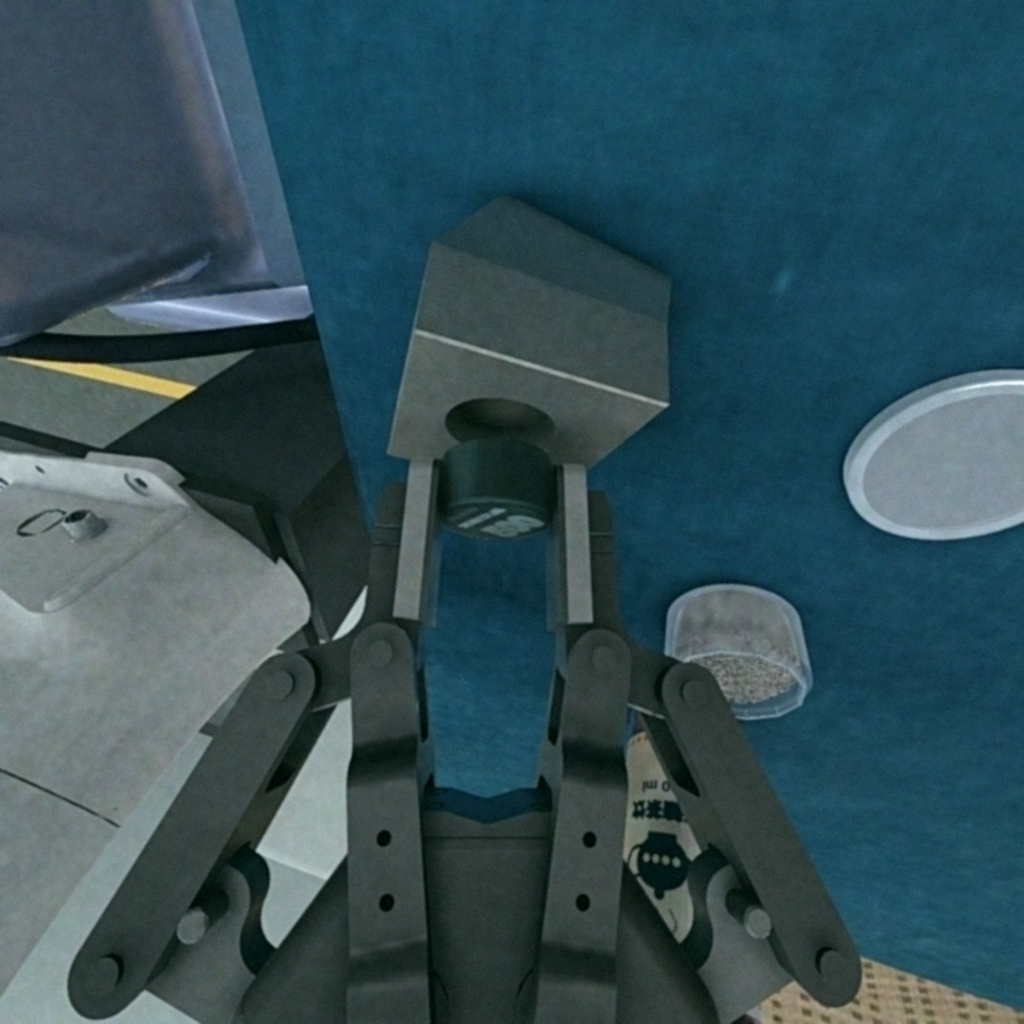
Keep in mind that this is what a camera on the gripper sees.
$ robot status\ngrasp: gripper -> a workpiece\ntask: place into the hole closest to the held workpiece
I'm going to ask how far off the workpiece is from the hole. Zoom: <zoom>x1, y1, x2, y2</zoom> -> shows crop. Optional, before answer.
<zoom>400, 380, 600, 580</zoom>
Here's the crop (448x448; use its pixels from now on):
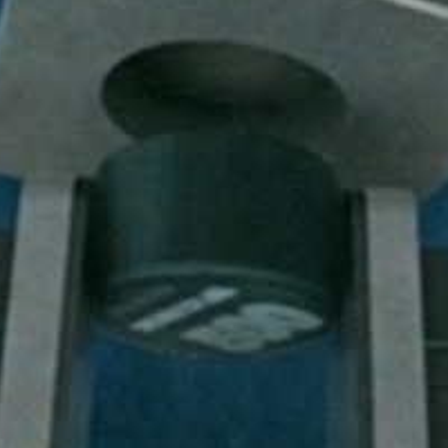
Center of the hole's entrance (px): [225, 111]

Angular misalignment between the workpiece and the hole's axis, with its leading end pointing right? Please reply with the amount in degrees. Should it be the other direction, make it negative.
-4

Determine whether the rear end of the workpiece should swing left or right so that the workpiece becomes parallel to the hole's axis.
Left
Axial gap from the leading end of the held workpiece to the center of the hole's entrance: 0.99 cm
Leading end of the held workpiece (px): [218, 189]
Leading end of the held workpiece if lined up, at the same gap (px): [217, 189]

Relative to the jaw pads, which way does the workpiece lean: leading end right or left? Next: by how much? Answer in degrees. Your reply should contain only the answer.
0°
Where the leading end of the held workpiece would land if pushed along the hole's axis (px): [227, 111]
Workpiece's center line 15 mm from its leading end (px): [214, 315]
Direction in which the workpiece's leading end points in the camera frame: [0.02, -0.94, 0.34]
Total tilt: 4°
